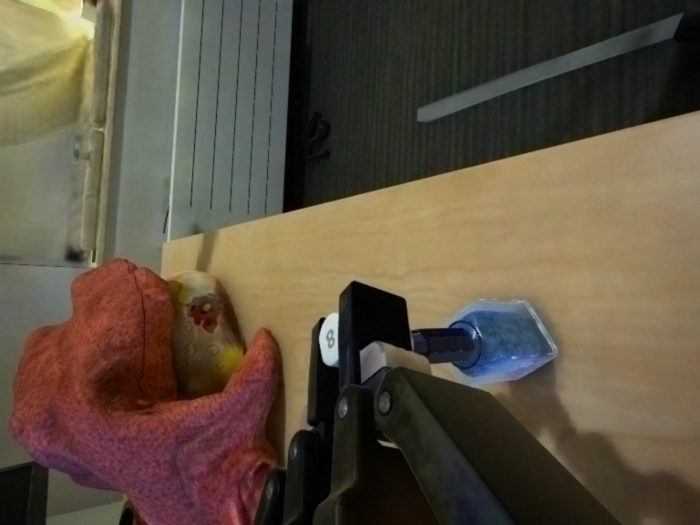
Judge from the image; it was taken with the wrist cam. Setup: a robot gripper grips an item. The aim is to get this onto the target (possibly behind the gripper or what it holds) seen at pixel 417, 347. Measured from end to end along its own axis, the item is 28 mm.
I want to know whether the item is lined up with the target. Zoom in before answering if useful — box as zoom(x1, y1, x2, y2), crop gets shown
zoom(290, 260, 430, 400)
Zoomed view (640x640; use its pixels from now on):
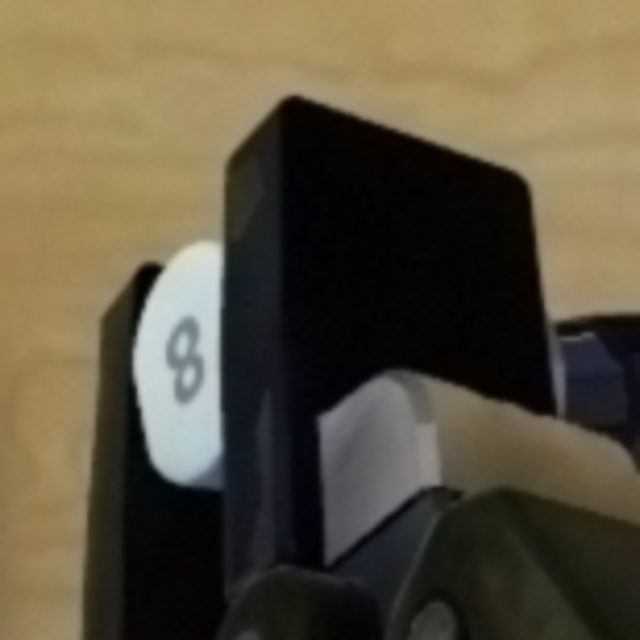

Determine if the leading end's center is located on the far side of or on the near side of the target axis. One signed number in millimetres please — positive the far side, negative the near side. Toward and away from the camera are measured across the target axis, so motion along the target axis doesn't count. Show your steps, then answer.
Leading end at (492, 392), target at (580, 398)
Gap along the axis ≈ 7.9 mm
Pushed straight on, it lands at (566, 388)
Its miss has a component of 13.5 px to the far side
Scale that way ≈ 8.74 px/mm
Offset = 13.5 / 8.74 = 1.5 mm
=> 1.5

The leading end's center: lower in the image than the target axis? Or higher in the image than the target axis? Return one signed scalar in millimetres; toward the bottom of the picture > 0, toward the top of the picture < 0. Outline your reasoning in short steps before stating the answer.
Leading end at (492, 392), target at (580, 398)
Gap along the axis ≈ 7.9 mm
Pushed straight on, it lands at (566, 388)
Its miss has a component of 10.9 px toward the top of the picture
Scale that way ≈ 12.77 px/mm
Offset = 10.9 / 12.77 = 0.9 mm
=> -0.9

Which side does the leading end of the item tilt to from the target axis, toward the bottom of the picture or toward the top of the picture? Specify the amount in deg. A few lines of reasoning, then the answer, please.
Leading end at (492, 392)
20 mm back along its center line: (275, 369)
If it were straight, that would be at (284, 404)
The difference has a component of 36.3 px toward the top of the picture
At about 14.04 px/mm, that's 36.3 / 14.04 = 2.6 mm
Its back end leans asin(2.6 / 20) = 7° that way, so its leading end points toward the bottom of the picture
=> down, 7 degrees

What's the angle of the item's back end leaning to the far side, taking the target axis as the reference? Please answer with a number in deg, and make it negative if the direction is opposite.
3
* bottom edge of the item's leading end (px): (490, 510)
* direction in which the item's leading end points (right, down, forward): [0.85, 0.18, 0.50]
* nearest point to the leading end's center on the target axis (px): (506, 403)
